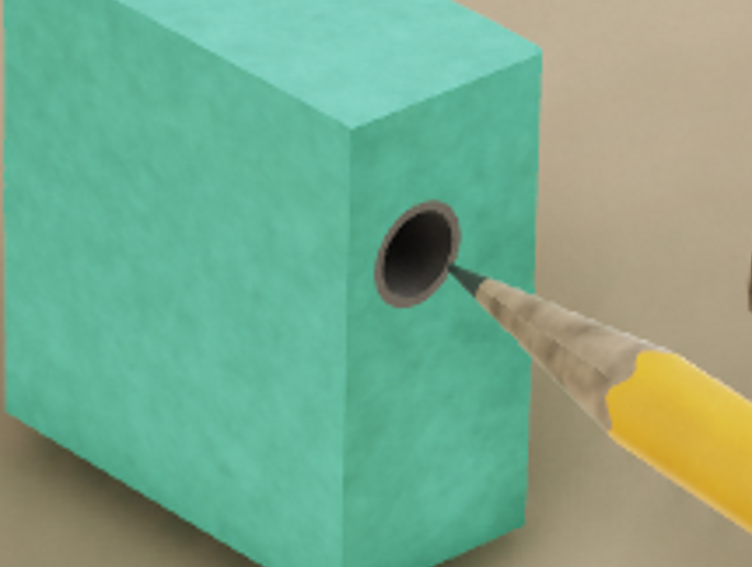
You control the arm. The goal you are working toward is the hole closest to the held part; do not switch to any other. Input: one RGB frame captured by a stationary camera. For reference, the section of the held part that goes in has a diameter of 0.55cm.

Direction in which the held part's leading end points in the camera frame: [-0.67, -0.46, 0.58]
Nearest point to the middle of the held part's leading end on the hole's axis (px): (446, 270)
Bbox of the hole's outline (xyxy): [382, 210, 452, 298]
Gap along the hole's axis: 3 mm
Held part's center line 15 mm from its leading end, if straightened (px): (602, 351)

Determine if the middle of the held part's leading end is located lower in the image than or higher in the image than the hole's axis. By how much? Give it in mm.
0 mm
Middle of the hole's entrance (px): (417, 254)
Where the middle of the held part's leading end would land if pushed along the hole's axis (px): (419, 250)
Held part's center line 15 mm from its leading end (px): (596, 364)
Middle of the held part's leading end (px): (449, 266)
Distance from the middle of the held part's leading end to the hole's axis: 0 mm
